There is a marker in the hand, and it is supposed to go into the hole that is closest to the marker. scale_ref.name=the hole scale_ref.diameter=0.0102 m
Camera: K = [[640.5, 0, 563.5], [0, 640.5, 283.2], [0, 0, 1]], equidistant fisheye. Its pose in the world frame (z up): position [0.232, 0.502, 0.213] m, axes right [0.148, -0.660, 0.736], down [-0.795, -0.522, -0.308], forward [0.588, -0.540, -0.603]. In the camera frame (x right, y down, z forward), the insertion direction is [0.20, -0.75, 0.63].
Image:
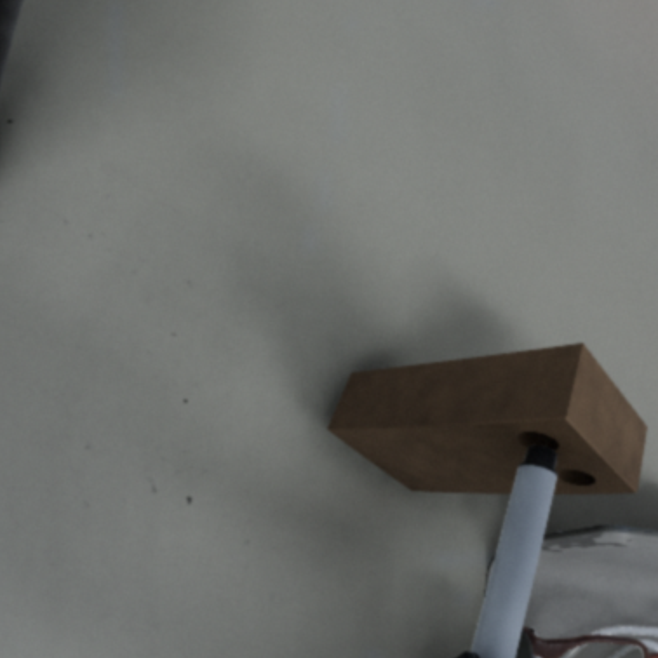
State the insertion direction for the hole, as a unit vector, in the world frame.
[1.00, -0.08, 0.00]

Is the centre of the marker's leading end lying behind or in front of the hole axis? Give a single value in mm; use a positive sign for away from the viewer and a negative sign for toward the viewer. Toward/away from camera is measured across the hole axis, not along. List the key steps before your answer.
Leading end at (542, 450), hole at (538, 441)
Gap along the axis ≈ 3.1 mm
Pushed straight in, it lands at (545, 439)
Its miss has a component of 4.2 px toward the viewer
Scale that way ≈ 1.75 px/mm
Offset = 4.2 / 1.75 = 2.4 mm
Answer: -2.4

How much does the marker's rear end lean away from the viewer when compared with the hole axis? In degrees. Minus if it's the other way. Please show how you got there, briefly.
If it were straight, the marker would be seen about 66° from end-on
It's seen about 67° from end-on
Its rear end leans 67 - 66 = 1° away from the viewer, so its leading end points toward the viewer
Answer: 1

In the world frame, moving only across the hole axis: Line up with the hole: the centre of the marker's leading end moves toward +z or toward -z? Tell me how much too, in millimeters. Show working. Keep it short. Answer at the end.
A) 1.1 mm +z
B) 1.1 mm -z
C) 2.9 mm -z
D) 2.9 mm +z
Move to the right ≈ -1.6 mm, along [-0.06, -0.75, 0.66]
Move away from the viewer ≈ 2.4 mm, along [-0.05, -0.66, -0.75]
z: -1.6 × 0.66 + 2.4 × -0.75 = -2.9 mm
Answer: C

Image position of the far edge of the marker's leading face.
(541, 456)

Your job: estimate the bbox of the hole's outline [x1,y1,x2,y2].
[517, 431, 559, 451]

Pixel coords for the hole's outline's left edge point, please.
(517, 436)

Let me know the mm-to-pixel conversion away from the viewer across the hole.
1.7

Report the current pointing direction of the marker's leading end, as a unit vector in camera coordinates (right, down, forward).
[0.20, -0.77, 0.61]
